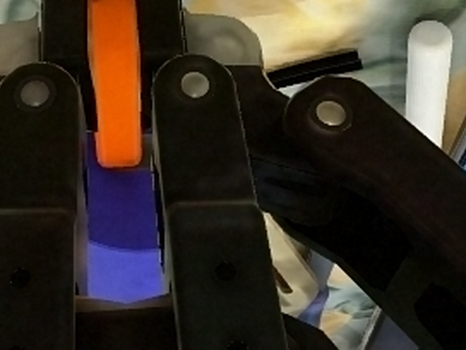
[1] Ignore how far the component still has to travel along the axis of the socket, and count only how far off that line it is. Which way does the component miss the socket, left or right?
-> left

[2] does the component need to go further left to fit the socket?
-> no

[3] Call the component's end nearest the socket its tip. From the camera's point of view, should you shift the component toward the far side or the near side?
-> The far side
